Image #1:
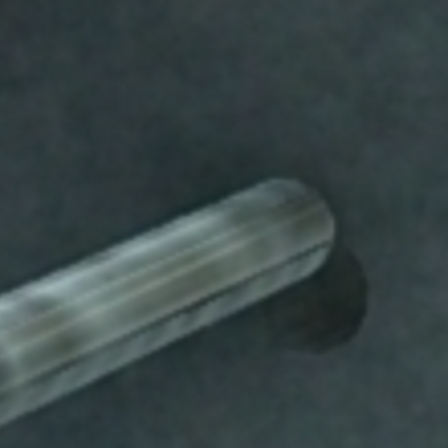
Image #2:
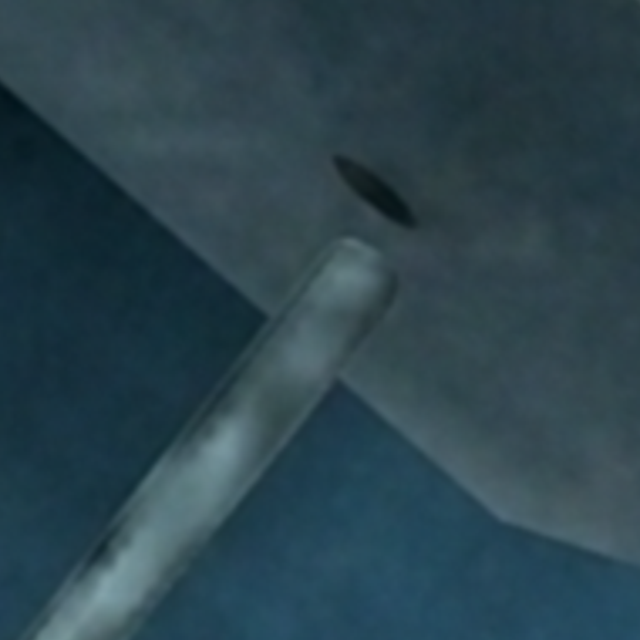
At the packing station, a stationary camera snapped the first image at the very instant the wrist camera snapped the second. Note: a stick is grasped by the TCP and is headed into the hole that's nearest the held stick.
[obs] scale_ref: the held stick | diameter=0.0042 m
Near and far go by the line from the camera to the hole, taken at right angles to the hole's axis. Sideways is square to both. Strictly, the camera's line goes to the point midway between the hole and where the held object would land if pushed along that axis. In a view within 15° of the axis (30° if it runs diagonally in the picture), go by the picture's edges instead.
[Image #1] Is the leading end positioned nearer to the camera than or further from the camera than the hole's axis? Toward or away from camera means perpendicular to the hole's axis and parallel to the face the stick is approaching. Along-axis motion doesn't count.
nearer
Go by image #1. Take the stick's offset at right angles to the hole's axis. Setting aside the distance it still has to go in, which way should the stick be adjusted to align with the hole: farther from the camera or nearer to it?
Farther
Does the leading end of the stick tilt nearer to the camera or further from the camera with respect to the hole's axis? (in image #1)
further
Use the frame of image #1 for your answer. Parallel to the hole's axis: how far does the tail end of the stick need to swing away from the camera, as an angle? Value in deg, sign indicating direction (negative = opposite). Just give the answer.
2
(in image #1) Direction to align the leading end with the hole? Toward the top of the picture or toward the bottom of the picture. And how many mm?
3 mm down
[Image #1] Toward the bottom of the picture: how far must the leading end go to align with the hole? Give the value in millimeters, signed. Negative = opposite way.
3
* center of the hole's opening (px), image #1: (309, 291)
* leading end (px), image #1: (294, 224)
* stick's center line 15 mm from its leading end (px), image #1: (172, 281)
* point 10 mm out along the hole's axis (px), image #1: (223, 332)
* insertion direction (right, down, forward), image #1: [0.26, -0.28, 0.92]
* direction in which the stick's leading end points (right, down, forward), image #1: [0.23, -0.27, 0.93]
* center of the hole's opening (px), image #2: (374, 192)
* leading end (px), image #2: (375, 256)
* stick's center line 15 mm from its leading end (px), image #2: (178, 506)
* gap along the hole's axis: 3 mm
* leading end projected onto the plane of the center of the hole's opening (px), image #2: (415, 208)
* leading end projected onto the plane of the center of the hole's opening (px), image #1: (317, 214)
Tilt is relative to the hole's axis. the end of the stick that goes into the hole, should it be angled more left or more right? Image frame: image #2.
right
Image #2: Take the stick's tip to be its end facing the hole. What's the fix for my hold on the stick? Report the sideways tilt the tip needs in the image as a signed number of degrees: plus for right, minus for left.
2°
